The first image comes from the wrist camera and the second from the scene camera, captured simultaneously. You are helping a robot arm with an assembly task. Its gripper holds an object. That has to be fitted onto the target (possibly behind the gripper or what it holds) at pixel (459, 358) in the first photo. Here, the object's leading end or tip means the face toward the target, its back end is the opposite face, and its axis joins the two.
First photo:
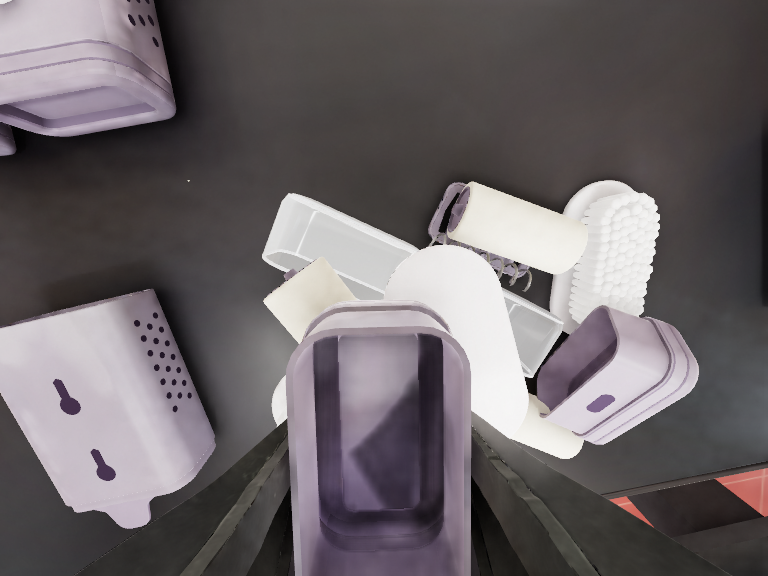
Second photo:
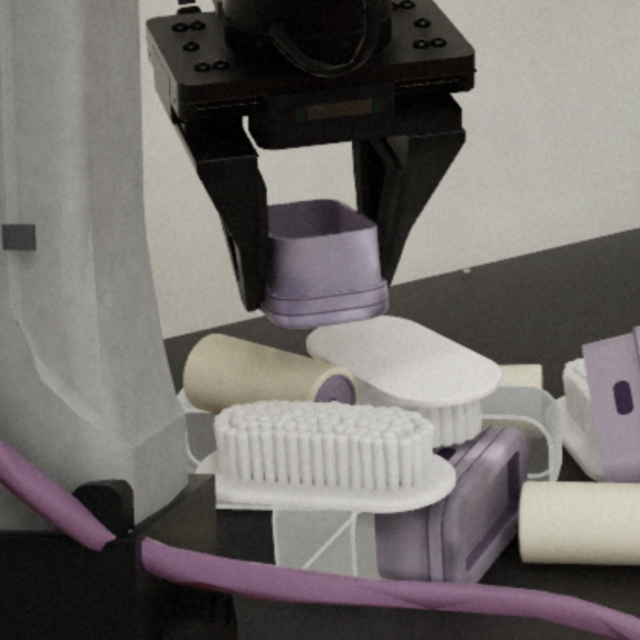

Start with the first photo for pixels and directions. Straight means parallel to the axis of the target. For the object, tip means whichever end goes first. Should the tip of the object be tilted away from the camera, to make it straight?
No
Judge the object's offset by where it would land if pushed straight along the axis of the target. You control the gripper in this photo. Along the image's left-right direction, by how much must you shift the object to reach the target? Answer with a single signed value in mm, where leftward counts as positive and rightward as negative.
-33 mm
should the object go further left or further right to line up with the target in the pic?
further right
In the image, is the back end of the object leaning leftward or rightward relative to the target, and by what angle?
Rightward, 3°
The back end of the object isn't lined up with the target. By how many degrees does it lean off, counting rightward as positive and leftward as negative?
+3°
